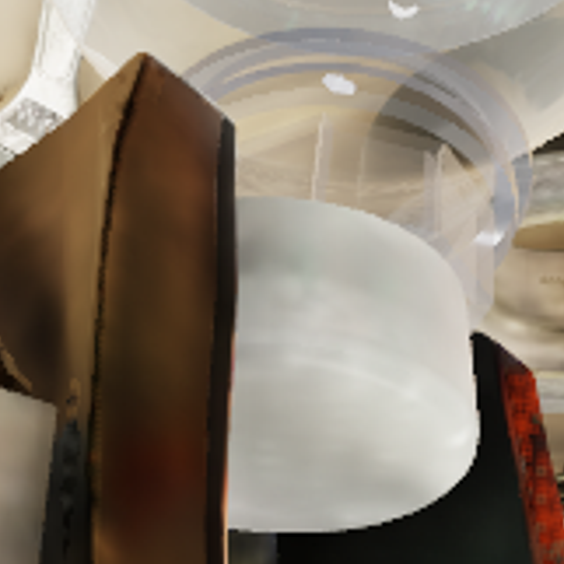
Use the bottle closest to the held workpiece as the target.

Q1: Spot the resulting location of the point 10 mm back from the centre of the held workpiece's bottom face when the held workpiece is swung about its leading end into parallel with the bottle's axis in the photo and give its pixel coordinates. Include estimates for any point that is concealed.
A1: (256, 442)
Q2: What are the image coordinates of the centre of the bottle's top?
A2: (333, 304)
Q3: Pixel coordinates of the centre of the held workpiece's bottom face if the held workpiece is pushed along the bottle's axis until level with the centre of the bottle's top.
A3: (275, 297)
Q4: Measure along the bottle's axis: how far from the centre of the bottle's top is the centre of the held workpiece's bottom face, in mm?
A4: 1.8 mm
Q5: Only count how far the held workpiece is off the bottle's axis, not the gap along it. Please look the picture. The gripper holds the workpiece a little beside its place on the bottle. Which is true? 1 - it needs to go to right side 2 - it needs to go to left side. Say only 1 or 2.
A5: 1
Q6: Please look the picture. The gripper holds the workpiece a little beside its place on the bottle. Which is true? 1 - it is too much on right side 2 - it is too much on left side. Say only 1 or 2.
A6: 2
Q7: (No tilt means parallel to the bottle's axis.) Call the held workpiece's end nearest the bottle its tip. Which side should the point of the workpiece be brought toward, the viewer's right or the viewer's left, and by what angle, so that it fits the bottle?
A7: The viewer's right, 2.7°
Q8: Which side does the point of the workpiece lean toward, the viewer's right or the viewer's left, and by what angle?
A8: The viewer's left, 2.7°
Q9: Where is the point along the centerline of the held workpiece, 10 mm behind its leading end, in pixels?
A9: (263, 443)
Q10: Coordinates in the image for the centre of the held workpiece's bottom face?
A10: (273, 317)
